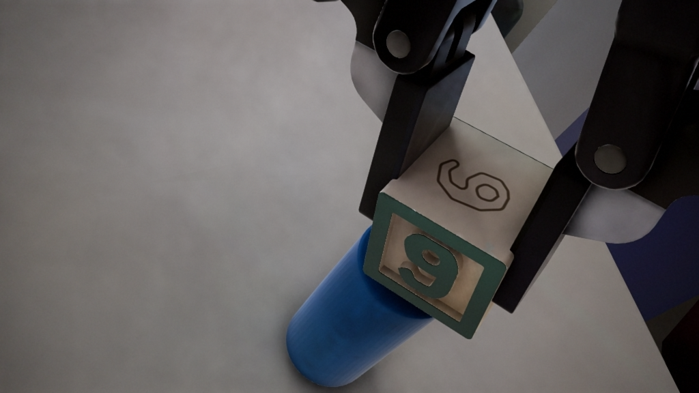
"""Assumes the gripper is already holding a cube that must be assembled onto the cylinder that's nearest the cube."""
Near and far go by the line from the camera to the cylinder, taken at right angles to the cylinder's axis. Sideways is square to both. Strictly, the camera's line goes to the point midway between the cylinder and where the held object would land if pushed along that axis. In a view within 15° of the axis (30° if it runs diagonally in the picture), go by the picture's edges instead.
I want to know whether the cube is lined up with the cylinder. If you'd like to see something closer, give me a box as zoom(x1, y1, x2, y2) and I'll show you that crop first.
zoom(350, 113, 630, 393)
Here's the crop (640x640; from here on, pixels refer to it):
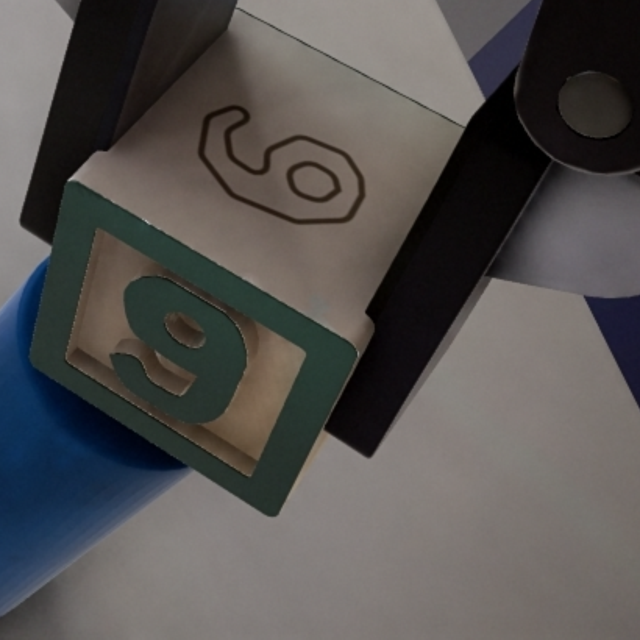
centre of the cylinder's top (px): (141, 344)
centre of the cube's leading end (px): (219, 344)
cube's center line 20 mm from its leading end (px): (263, 228)
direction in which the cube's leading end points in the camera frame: [-0.10, 0.64, 0.76]
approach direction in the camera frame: [-0.37, 0.50, 0.78]
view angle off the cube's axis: 36.7°
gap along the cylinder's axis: 8 mm
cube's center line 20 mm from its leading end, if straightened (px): (319, 257)
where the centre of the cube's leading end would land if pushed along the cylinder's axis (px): (186, 372)

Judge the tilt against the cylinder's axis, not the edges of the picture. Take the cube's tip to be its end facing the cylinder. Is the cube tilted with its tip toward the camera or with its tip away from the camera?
It's tilted 6.1° with its tip away from the camera.

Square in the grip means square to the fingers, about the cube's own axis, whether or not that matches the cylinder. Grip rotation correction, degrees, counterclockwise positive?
-1.7°

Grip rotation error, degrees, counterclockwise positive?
+1.7°

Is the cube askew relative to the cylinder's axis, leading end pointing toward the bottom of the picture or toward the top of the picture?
down

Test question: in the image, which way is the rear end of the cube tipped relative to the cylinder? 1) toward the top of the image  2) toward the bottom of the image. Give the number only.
1

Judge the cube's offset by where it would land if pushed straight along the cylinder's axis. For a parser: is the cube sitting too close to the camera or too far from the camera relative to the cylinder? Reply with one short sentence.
It is too far from the camera.

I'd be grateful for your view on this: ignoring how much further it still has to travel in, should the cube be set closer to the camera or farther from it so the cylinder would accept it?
closer
